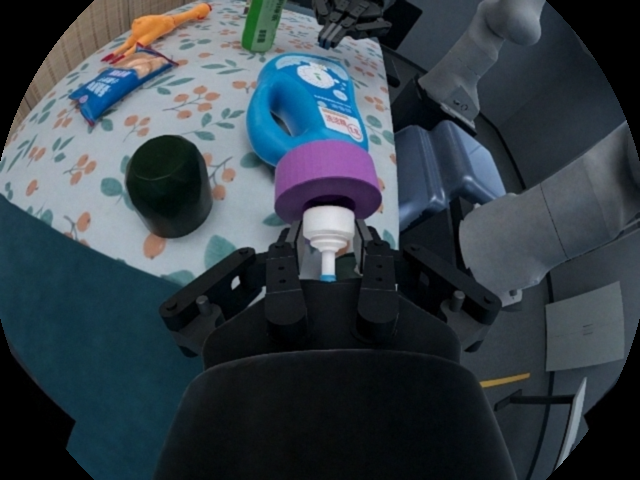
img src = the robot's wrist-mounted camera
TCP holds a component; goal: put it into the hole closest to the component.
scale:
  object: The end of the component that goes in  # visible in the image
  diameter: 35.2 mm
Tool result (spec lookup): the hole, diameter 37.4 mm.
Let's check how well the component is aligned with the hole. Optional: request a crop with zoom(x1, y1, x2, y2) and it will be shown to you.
zoom(250, 190, 400, 340)
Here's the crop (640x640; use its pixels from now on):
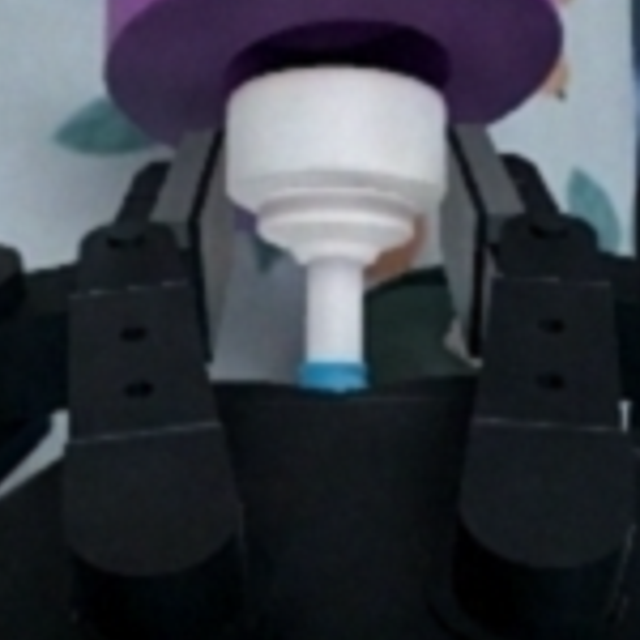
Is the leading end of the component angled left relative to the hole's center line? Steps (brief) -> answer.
Leading end at (336, 106)
30 mm back along its center line: (335, 289)
If it were straight, that would be at (354, 284)
The difference has a component of 20.2 px left
At about 6.54 px/mm, that's 20.2 / 6.54 = 3.1 mm
Its back end leans asin(3.1 / 30) = 6° that way, so its leading end points right
=> no
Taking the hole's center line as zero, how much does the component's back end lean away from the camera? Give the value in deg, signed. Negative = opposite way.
6
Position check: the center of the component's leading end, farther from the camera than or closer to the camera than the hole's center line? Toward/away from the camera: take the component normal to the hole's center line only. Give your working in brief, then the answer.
Leading end at (336, 106), hole at (336, 80)
Gap along the axis ≈ 2.9 mm
Pushed straight in, it lands at (334, 90)
Its miss has a component of 9.6 px farther from the camera
Scale that way ≈ 2.82 px/mm
Offset = 9.6 / 2.82 = 3.4 mm
=> farther
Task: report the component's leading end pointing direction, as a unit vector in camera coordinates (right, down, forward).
[0.02, -0.97, 0.23]
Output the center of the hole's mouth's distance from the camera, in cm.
15.6 cm
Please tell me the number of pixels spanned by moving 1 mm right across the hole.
6.2
